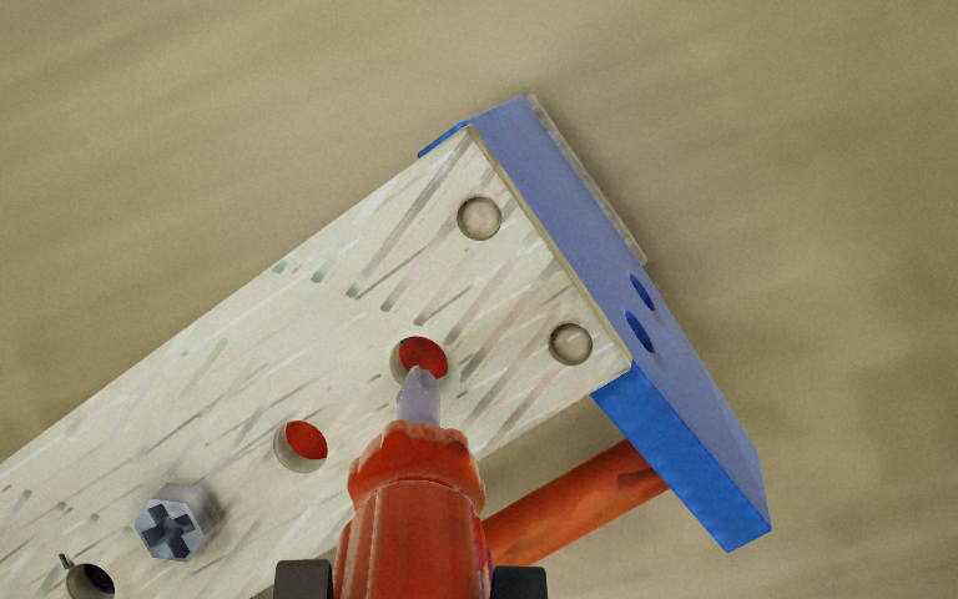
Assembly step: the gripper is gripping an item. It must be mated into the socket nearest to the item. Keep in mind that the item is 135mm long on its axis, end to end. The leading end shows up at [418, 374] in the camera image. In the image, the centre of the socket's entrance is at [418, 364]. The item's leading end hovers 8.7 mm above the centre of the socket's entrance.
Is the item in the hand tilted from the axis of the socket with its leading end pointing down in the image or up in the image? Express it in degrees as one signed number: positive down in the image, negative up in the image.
-2
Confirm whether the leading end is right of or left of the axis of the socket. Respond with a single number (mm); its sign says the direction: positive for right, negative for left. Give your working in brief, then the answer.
Leading end at [418, 374], socket at [418, 364]
Gap along the axis ≈ 8.7 mm
Pushed straight in, it lands at [426, 363]
Its miss has a component of 8.7 px right
Scale that way ≈ 3.92 px/mm
Offset = 8.7 / 3.92 = 2.2 mm
Answer: 2.2
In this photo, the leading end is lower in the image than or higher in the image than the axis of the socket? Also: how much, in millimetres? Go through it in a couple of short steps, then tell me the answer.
Leading end at [418, 374], socket at [418, 364]
Gap along the axis ≈ 8.7 mm
Pushed straight in, it lands at [426, 363]
Its miss has a component of 1.9 px up in the image
Scale that way ≈ 3.82 px/mm
Offset = 1.9 / 3.82 = 0.5 mm
Answer: Higher, 0.5 mm
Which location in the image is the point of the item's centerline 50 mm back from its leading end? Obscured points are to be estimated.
[418, 465]
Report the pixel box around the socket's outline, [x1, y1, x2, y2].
[389, 336, 447, 392]
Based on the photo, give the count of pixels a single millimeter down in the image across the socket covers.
3.8
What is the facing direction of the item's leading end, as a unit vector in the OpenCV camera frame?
[-0.05, -0.28, 0.96]
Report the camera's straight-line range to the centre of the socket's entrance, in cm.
25.7 cm
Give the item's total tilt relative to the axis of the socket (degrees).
13 degrees
